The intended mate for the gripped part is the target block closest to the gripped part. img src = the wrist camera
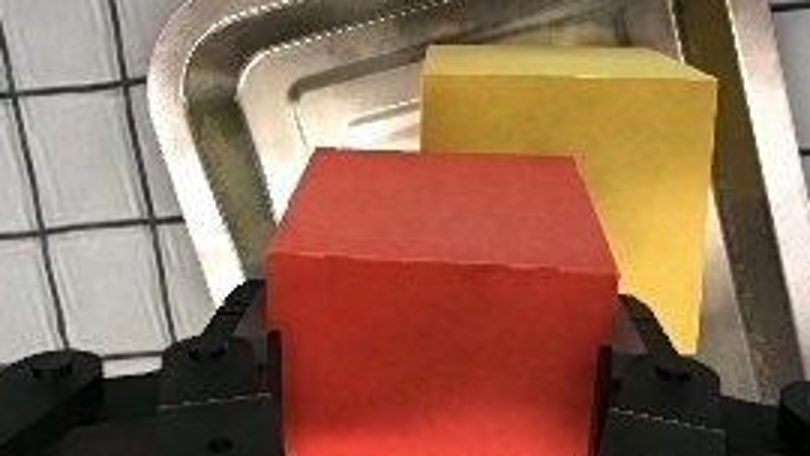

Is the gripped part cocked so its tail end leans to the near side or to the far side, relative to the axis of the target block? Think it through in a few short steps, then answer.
If it were straight, the gripped part would be seen about 21° from end-on
It's seen about 27° from end-on
Its tail end leans 27 - 21 = 6° to the far side, so its leading end points to the near side
So: far side
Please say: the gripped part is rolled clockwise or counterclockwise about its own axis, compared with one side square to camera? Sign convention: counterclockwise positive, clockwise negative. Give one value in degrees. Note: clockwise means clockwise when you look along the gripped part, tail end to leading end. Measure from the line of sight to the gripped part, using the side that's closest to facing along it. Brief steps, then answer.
Across its leading end, its midline runs from x=316, y=259 to x=564, y=269
Square to the camera, that would run from x=316, y=261 to x=565, y=267
So it's rolled about 1° clockwise
So: -1
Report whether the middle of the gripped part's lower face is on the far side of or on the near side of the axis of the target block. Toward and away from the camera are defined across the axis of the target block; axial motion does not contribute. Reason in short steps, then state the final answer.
Leading end at x=440, y=264, target block at x=562, y=218
Gap along the axis ≈ 32.4 mm
Pushed straight on, it lands at x=441, y=216
Its miss has a component of 26.0 px to the near side
Scale that way ≈ 4.01 px/mm
Offset = 26.0 / 4.01 = 6.5 mm
So: near side
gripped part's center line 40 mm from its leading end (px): x=437, y=381
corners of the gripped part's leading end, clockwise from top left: x=314, y=145, x=575, y=154, x=555, y=374, x=317, y=364
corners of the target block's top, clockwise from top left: x=419, y=73, x=720, y=77, x=697, y=356, x=416, y=349
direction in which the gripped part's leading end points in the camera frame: [0.03, -0.31, 0.95]
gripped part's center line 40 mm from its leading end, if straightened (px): x=437, y=355
